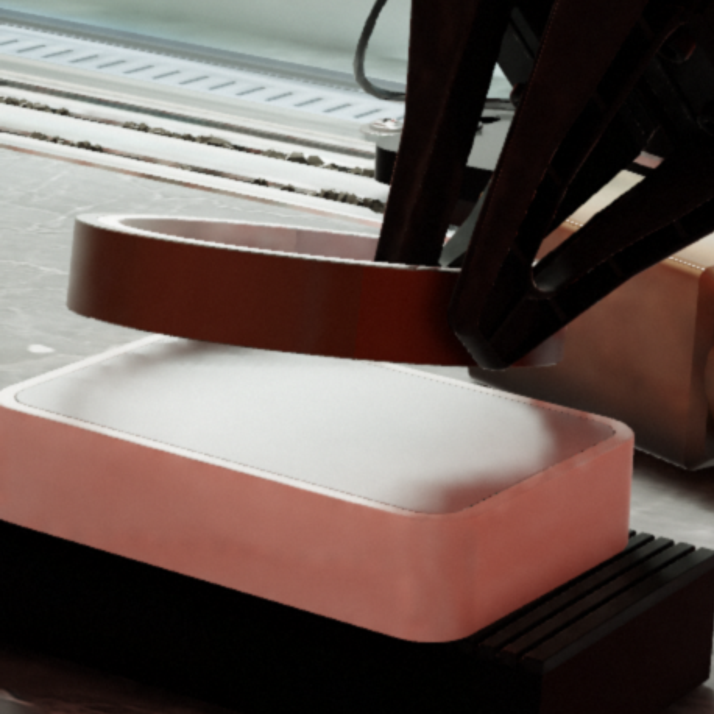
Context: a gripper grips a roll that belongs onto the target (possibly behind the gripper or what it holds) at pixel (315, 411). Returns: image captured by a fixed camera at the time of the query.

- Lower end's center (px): (315, 331)
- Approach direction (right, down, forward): [-0.06, 0.95, 0.29]
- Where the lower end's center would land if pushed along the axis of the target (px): (312, 397)
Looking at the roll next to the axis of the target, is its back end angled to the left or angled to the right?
Right
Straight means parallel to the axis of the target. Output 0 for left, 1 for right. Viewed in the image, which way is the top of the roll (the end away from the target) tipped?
1
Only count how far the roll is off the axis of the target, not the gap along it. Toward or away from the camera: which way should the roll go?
Toward the camera
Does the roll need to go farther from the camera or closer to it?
Closer to the camera, by 8.4 mm.
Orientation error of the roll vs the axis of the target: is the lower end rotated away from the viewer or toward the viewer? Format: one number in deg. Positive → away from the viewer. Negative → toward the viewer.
-12
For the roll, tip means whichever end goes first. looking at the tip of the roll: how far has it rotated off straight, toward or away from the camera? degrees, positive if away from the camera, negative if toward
-12°
